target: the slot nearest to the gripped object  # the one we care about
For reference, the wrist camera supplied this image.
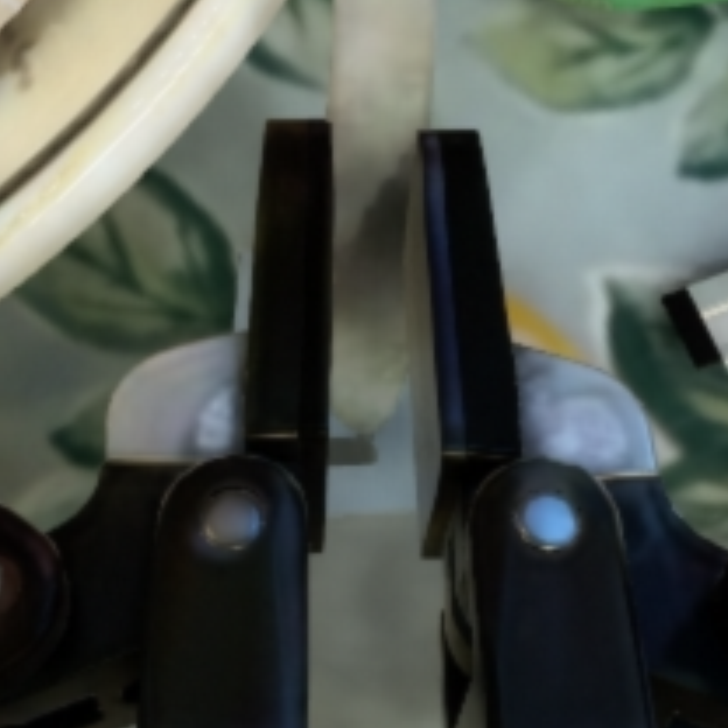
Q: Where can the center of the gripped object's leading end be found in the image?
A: (365, 431)

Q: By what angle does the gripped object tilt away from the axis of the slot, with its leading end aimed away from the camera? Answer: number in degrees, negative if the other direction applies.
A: 10.2

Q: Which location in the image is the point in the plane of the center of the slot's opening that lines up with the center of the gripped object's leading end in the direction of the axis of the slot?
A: (365, 432)

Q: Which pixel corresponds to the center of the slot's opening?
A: (320, 452)

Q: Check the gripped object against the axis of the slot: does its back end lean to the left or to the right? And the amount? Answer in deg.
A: Right, 3.3°

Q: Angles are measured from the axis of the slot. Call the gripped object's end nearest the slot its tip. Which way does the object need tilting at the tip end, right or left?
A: Right

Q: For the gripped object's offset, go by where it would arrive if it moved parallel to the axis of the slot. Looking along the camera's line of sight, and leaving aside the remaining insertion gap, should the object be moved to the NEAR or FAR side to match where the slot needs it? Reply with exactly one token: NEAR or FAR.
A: NEAR

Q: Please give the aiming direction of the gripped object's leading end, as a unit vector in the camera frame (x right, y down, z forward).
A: [0.02, 0.74, 0.67]

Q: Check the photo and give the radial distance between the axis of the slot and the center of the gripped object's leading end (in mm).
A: 7 mm
